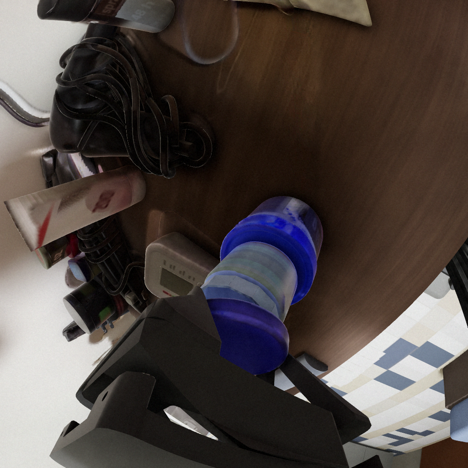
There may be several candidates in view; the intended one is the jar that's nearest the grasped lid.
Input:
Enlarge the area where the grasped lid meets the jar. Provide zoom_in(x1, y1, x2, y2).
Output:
zoom_in(110, 170, 330, 390)
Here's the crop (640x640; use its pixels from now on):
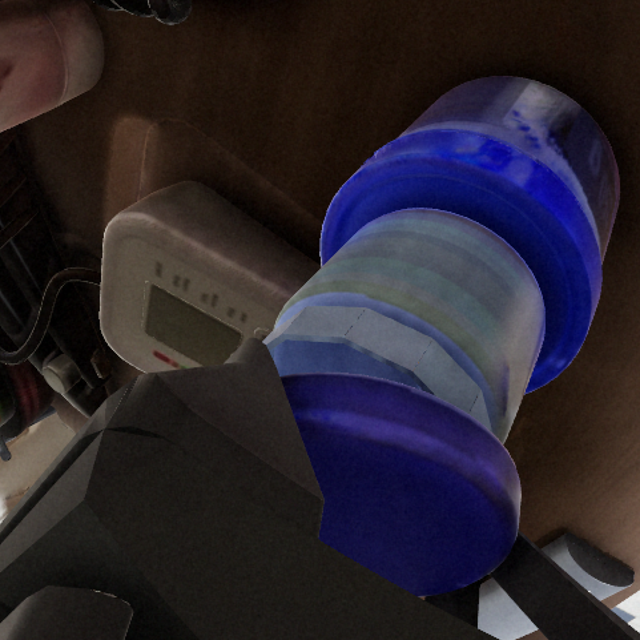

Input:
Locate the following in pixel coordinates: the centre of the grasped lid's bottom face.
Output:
(366, 473)

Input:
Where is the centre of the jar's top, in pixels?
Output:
(352, 437)

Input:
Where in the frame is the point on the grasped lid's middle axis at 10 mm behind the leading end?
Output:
(355, 514)

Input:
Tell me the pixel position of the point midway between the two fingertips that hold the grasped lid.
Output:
(359, 449)

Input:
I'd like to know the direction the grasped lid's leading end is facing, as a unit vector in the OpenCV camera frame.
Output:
[0.20, -0.48, 0.85]

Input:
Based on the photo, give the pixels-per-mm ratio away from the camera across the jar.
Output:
2.8

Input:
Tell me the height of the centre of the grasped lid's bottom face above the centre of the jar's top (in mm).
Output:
8.4 mm

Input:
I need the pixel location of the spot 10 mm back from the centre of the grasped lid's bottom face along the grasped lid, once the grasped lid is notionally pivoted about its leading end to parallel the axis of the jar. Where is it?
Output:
(342, 510)

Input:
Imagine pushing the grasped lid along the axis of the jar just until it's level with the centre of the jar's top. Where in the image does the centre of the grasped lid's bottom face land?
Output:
(385, 443)

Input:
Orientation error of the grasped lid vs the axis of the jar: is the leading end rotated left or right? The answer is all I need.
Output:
left

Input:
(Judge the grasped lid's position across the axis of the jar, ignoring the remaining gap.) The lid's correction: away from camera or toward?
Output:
Away from the camera.

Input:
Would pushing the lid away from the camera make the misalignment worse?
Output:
No
